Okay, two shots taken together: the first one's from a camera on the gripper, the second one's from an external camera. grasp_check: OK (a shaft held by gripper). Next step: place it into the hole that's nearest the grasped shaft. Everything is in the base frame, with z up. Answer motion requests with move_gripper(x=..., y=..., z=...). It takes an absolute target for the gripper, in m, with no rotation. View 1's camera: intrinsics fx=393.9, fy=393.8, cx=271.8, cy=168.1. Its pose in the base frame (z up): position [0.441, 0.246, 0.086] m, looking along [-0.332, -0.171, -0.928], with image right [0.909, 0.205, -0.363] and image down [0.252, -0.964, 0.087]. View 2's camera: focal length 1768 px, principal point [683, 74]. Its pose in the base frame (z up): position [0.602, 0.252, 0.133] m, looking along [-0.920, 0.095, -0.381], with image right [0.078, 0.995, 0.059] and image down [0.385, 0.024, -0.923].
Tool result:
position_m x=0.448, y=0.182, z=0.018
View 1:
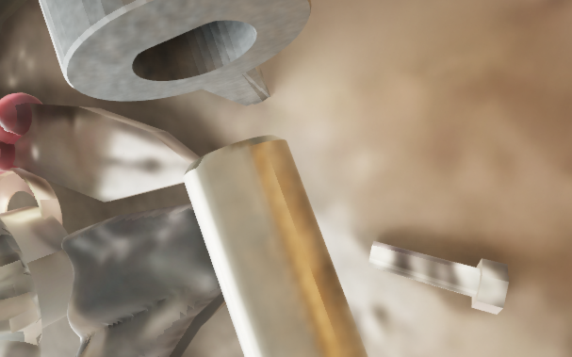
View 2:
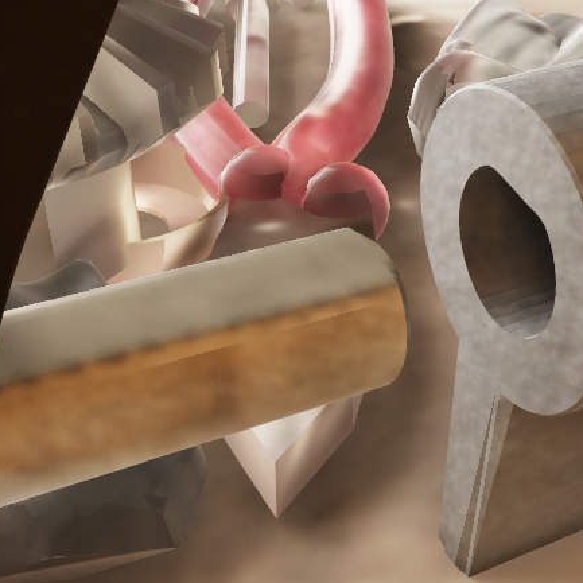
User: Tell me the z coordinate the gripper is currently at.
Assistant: 0.018 m
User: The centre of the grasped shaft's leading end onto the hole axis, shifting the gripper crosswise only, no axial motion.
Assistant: move_gripper(x=0.449, y=0.182, z=0.020)
